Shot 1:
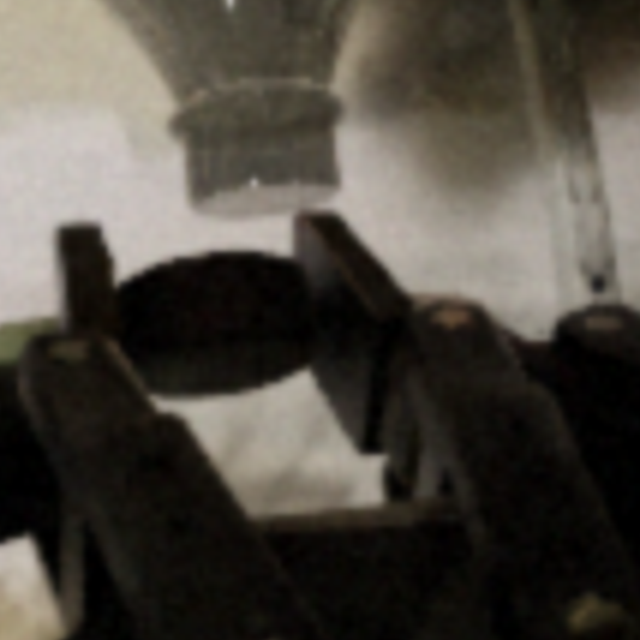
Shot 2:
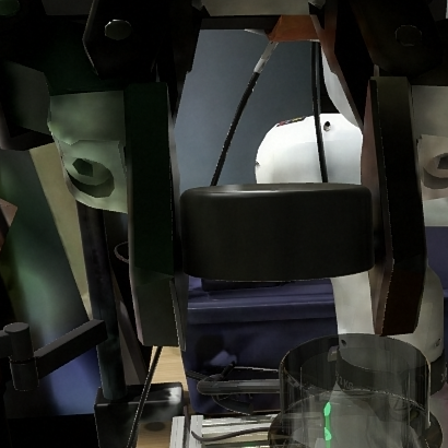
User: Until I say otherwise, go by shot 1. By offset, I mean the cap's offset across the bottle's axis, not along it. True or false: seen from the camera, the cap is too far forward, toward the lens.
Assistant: True
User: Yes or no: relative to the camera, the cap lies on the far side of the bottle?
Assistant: No
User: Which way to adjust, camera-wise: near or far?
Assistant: Far.
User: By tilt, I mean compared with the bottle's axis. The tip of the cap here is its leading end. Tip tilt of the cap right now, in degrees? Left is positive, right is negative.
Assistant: +4°
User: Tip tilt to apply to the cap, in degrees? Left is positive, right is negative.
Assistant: -4°
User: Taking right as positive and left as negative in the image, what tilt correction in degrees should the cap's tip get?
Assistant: 4°
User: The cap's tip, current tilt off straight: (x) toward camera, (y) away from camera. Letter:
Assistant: y
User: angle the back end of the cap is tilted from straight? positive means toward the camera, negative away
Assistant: +12°
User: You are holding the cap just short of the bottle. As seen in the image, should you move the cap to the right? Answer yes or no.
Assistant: Yes
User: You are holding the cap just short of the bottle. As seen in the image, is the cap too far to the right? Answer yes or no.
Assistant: No
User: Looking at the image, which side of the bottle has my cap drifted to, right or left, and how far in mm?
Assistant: Left, 9.7 mm
